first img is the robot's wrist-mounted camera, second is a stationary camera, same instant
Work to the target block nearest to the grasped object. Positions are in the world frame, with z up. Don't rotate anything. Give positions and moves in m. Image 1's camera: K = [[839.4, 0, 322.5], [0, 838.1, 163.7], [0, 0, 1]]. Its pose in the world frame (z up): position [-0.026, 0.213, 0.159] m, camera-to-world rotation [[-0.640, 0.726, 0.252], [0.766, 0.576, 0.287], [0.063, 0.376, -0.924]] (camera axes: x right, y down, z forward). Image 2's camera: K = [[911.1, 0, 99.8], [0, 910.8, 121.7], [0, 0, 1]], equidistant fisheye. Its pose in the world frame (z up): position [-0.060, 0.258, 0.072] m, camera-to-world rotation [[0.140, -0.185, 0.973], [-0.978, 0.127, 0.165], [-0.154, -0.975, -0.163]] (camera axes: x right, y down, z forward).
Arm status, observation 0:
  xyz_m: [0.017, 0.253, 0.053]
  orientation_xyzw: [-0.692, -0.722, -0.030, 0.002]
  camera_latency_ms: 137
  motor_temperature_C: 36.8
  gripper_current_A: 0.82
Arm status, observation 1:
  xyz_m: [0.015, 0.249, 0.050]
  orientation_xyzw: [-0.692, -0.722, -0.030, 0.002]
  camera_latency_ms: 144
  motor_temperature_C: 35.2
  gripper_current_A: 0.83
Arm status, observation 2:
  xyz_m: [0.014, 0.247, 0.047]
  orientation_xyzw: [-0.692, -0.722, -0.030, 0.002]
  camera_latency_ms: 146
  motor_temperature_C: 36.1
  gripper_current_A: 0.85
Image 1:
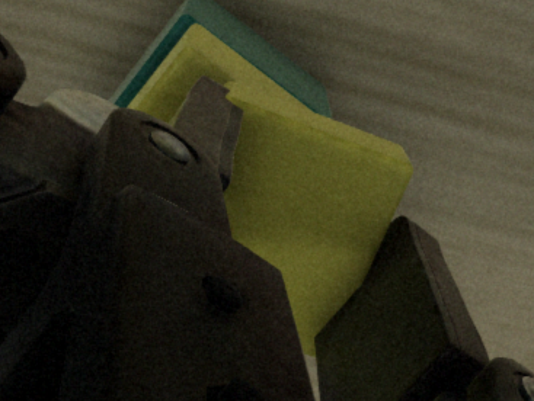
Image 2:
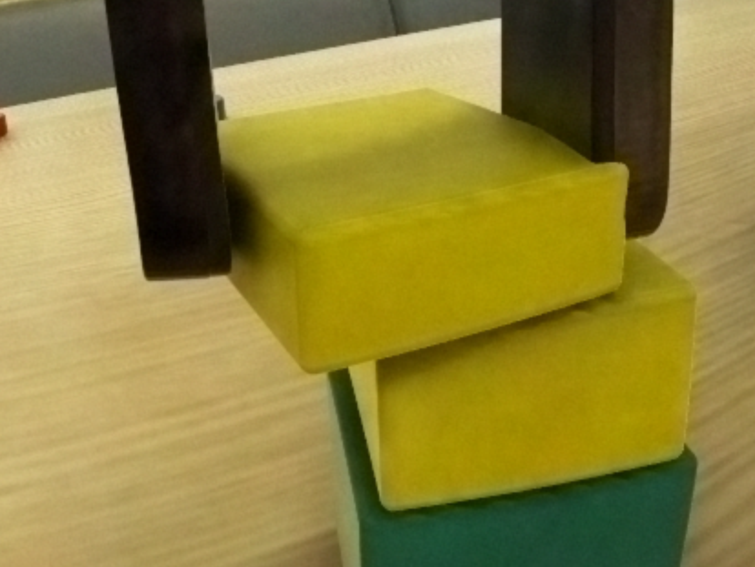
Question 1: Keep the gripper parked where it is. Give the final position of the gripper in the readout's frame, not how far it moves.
[0.014, 0.247, 0.047]

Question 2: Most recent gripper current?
0.85 A

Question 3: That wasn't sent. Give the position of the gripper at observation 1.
[0.015, 0.249, 0.050]

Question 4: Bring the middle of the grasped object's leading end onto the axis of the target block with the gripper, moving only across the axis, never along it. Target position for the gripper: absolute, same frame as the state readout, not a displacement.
[0.019, 0.236, 0.047]
